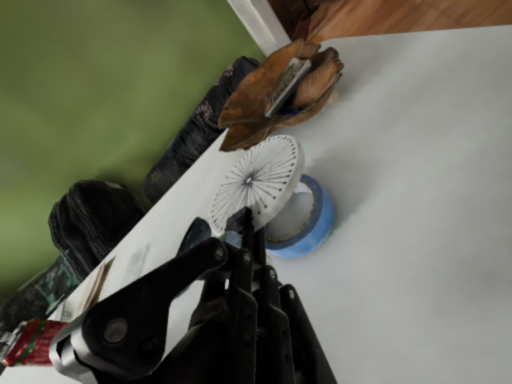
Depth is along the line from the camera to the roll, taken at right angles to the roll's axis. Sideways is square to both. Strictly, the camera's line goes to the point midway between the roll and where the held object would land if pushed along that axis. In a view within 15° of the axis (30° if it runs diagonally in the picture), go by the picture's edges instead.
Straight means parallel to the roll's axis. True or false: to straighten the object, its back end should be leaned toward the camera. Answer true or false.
true

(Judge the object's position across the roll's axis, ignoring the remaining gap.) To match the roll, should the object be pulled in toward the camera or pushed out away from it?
Pushed out

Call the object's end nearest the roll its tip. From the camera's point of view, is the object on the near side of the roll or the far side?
The near side.
